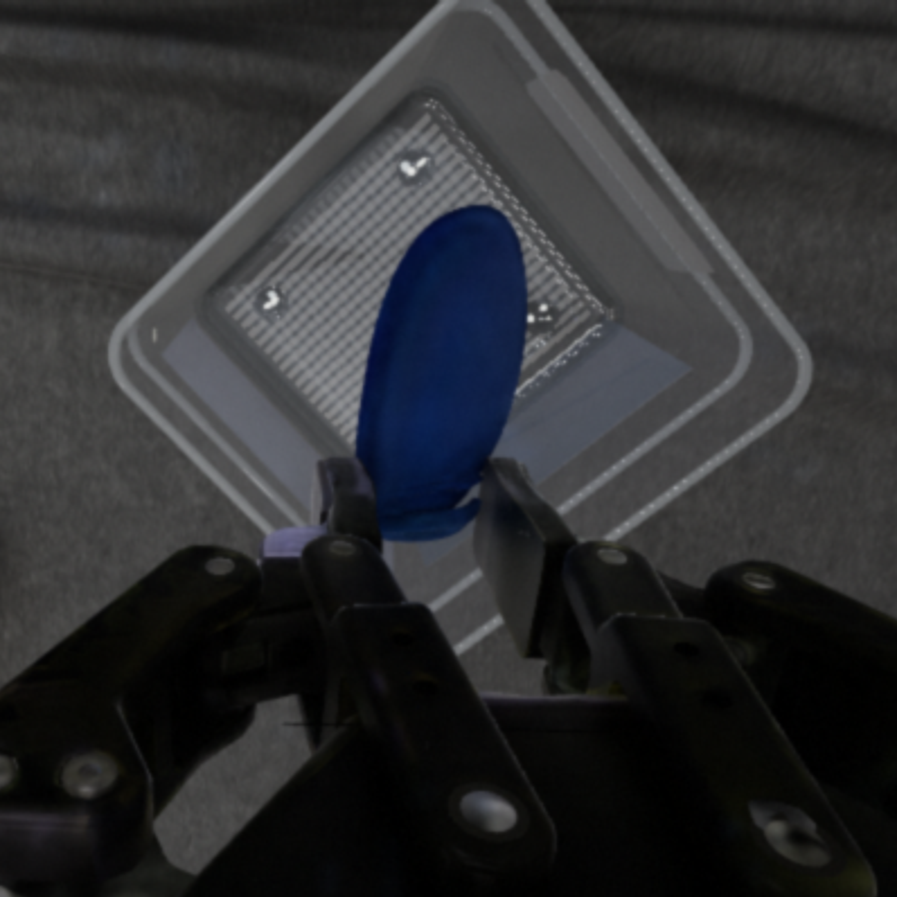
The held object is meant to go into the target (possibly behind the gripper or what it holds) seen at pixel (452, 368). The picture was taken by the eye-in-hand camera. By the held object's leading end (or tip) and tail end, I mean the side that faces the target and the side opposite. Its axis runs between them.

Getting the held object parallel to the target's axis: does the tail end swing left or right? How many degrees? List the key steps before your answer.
Leading end at [439, 385]
10 mm back along its center line: [451, 404]
If it were straight, that would be at [448, 398]
The difference has a component of 3.9 px right
At about 5.74 px/mm, that's 3.9 / 5.74 = 0.7 mm
Its tail end leans asin(0.7 / 10) = 4° that way, so its leading end points left
Answer: left, 4 degrees

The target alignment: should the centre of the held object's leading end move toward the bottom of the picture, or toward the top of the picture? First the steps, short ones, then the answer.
Leading end at [439, 385], target at [452, 368]
Gap along the axis ≈ 5.1 mm
Pushed straight in, it lands at [435, 379]
Its miss has a component of 11.8 px toward the bottom of the picture
Scale that way ≈ 5.14 px/mm
Offset = 11.8 / 5.14 = 2.3 mm
Answer: up

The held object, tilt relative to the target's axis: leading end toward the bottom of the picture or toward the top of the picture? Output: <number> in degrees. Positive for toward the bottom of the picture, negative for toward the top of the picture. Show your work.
Leading end at [439, 385]
10 mm back along its center line: [451, 404]
If it were straight, that would be at [448, 398]
The difference has a component of 5.9 px toward the bottom of the picture
At about 5.53 px/mm, that's 5.9 / 5.53 = 1.1 mm
Its tail end leans asin(1.1 / 10) = 6° that way, so its leading end points toward the top of the picture
Answer: -6

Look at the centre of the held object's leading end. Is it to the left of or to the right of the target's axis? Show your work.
Leading end at [439, 385], target at [452, 368]
Gap along the axis ≈ 5.1 mm
Pushed straight in, it lands at [435, 379]
Its miss has a component of 16.7 px left
Scale that way ≈ 5.27 px/mm
Offset = 16.7 / 5.27 = 3.2 mm
Answer: left
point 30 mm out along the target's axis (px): [485, 408]
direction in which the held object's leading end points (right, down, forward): [0.00, -0.44, 0.90]
